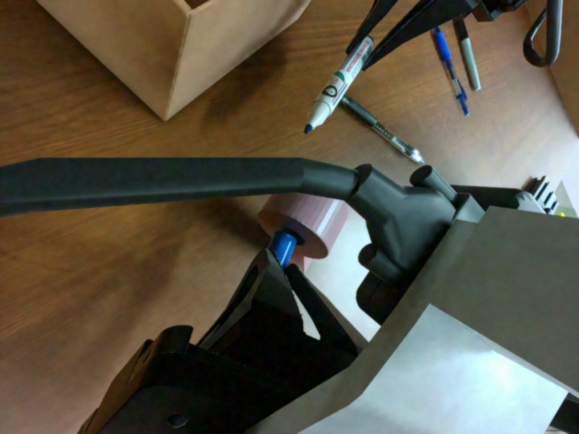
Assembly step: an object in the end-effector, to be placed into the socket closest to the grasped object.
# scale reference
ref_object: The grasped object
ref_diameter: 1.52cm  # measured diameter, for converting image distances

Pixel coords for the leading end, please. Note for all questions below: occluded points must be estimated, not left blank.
(285, 237)
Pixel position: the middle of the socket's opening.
(291, 236)
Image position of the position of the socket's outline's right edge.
(304, 244)
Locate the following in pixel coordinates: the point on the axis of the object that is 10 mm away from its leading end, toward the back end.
(279, 251)
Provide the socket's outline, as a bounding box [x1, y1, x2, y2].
[278, 226, 305, 245]
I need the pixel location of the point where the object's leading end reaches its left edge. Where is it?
(274, 232)
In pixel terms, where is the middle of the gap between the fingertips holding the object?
(273, 260)
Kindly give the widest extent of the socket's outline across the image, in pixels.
31
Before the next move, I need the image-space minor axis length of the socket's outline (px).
11
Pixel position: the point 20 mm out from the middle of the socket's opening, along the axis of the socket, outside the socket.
(275, 262)
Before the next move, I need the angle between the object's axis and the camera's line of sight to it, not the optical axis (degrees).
69
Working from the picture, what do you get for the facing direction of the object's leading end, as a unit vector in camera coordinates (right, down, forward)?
[0.36, -0.83, 0.43]
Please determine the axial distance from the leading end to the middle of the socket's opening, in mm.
4.0
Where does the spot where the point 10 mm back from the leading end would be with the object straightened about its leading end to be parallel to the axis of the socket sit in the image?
(277, 250)
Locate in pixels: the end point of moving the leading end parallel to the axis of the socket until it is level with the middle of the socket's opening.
(288, 232)
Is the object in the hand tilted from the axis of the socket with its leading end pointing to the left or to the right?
Left
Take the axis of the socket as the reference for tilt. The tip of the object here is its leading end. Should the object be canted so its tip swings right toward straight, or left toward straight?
Right
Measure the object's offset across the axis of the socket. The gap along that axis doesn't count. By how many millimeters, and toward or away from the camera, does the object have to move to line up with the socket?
4.0 mm away from the camera.
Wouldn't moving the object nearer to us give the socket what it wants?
No
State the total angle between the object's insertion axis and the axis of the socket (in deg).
8
